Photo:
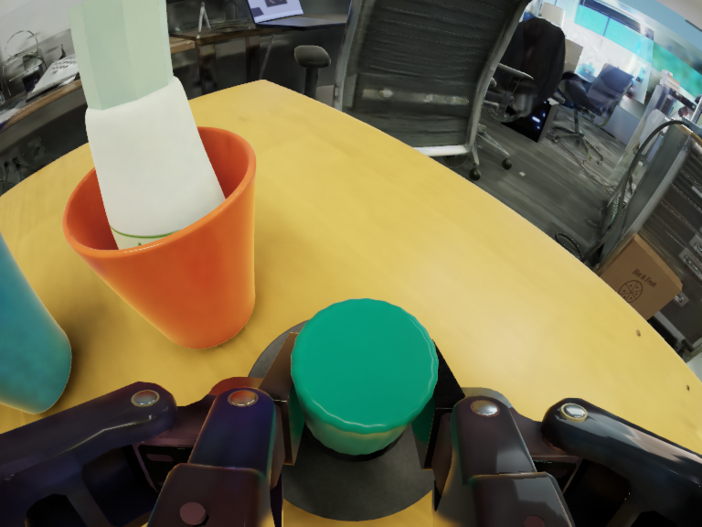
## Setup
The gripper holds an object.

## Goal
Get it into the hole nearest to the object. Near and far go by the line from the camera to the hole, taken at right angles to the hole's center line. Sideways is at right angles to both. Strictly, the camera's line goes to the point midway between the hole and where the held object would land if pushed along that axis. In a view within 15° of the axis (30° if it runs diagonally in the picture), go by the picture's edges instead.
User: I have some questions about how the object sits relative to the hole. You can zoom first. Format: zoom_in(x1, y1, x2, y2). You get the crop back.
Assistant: zoom_in(270, 310, 470, 510)
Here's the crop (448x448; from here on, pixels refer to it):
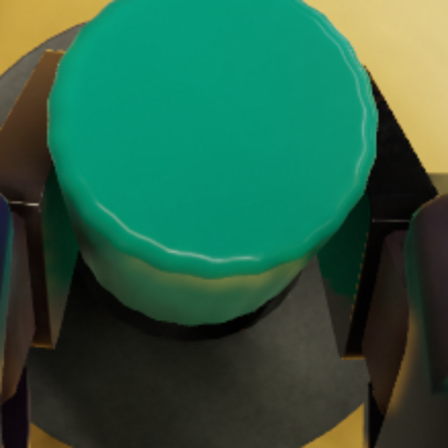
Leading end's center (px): (193, 210)
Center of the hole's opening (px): (190, 220)
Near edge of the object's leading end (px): (141, 315)
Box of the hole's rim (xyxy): [66, 109, 311, 341]
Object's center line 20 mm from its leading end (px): (203, 166)
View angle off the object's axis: 15.8°
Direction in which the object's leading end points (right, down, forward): [-0.04, 0.66, 0.75]
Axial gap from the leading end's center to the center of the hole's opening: 4.5 mm
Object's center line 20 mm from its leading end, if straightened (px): (212, 169)
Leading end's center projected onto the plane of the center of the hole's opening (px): (189, 217)
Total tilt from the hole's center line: 3.2°
